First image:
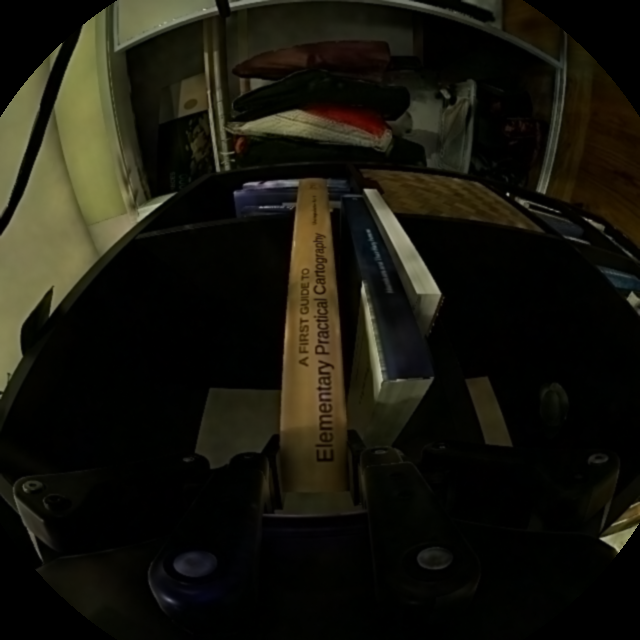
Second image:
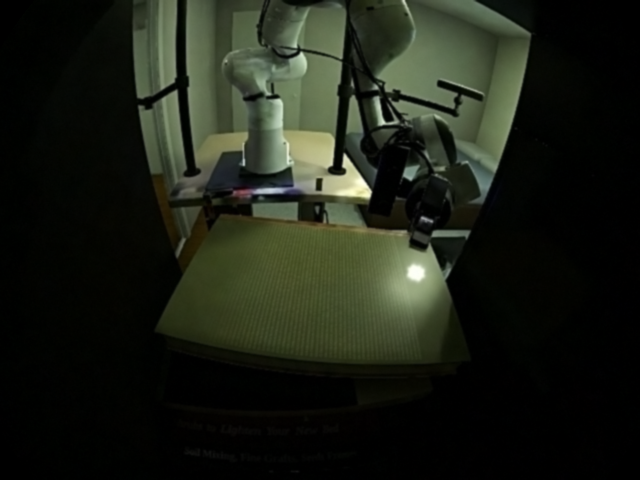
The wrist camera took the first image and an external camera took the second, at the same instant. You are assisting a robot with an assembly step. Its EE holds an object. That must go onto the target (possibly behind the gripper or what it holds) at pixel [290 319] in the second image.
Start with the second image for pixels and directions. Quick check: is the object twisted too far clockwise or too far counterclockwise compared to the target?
clockwise
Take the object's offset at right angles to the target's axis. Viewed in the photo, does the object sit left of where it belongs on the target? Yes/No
No
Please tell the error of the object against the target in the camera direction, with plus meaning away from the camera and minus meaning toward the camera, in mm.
+19.1 mm
